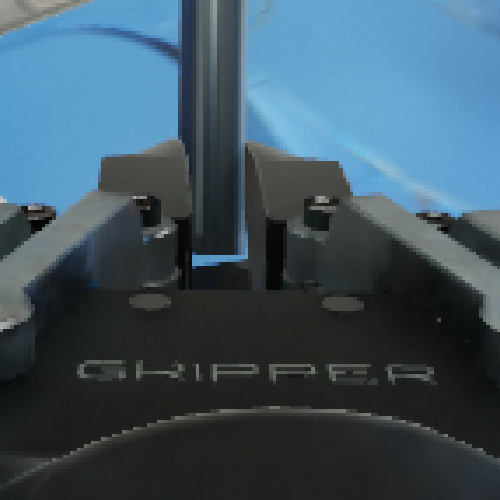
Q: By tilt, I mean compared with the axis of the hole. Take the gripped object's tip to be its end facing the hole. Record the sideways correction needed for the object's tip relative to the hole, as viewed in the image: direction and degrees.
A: Right, 7°
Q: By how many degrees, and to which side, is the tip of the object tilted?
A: 7° to the left
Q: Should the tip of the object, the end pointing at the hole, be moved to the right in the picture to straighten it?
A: Yes
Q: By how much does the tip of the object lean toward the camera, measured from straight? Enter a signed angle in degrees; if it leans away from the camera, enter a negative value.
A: 18°
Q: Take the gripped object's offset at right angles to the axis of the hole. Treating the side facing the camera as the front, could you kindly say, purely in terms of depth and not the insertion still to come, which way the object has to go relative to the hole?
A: Toward the front
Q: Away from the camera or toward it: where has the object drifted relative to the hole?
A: Away from it
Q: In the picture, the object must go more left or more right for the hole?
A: More right
